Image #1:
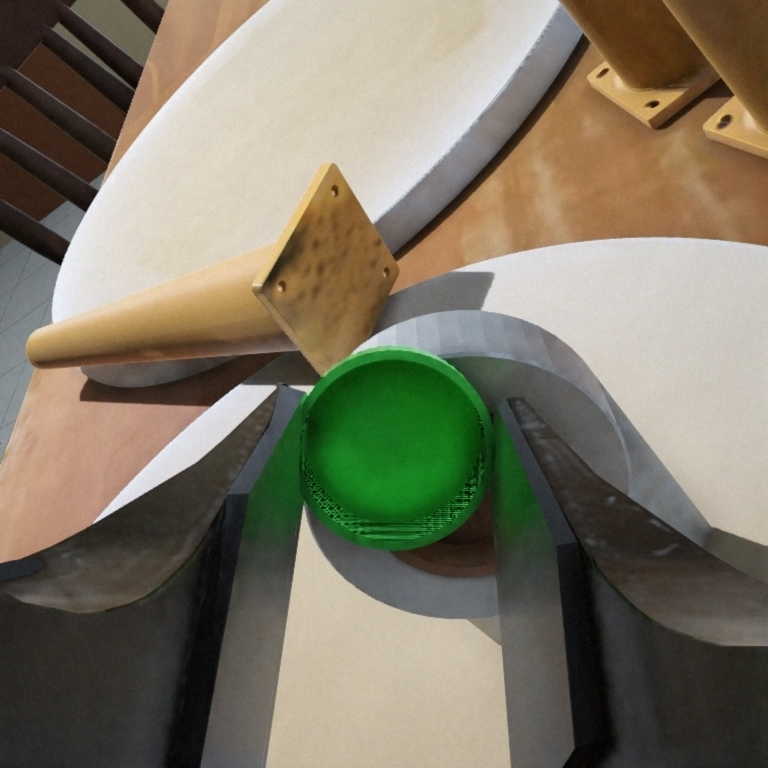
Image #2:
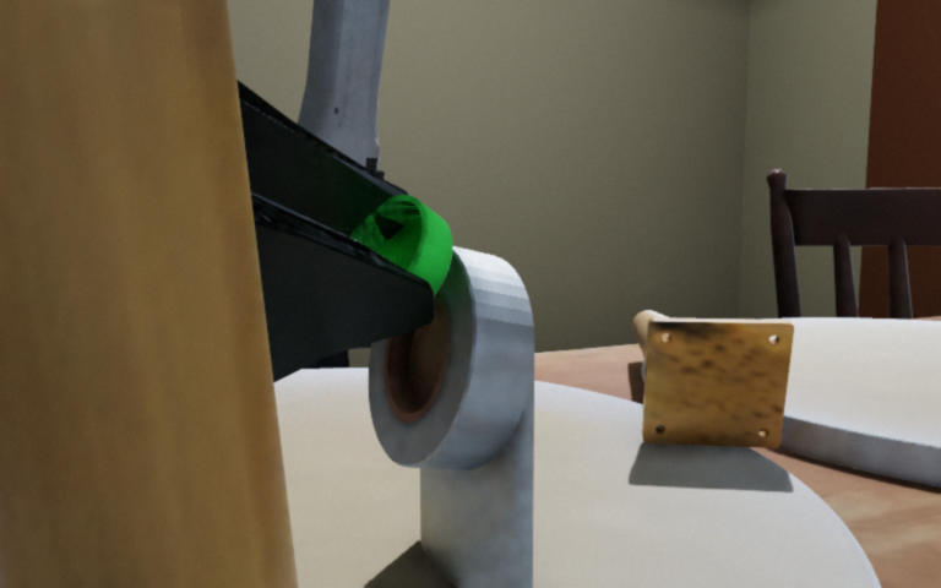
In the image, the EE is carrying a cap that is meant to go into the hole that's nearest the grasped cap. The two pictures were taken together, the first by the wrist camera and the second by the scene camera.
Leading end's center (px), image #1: (392, 436)
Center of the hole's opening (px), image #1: (466, 499)
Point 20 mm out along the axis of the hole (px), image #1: (476, 569)
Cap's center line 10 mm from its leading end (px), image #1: (393, 449)
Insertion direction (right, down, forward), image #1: [0.00, -0.48, 0.88]
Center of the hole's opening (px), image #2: (414, 352)
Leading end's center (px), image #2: (411, 269)
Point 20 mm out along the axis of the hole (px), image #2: (346, 342)
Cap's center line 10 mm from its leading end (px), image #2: (385, 252)
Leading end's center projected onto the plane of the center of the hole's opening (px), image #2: (428, 272)
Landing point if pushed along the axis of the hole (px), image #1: (392, 420)
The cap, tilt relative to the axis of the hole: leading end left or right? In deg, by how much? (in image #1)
2° left
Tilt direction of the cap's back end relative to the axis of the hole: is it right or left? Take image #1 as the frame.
Right
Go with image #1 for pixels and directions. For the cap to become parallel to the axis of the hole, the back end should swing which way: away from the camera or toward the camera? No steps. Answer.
Away
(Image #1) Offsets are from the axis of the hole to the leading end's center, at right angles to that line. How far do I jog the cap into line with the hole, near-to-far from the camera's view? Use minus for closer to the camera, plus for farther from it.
+18.6 mm
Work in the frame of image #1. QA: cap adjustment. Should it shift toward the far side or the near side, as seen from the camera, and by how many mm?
Far side, 18.6 mm
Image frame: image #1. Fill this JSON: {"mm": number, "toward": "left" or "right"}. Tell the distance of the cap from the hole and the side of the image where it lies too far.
{"mm": 12.6, "toward": "left"}
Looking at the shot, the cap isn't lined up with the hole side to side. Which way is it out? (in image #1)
Left
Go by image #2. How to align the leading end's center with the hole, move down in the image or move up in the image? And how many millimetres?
22.4 mm down
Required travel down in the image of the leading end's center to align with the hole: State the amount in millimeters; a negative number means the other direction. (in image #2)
22.4
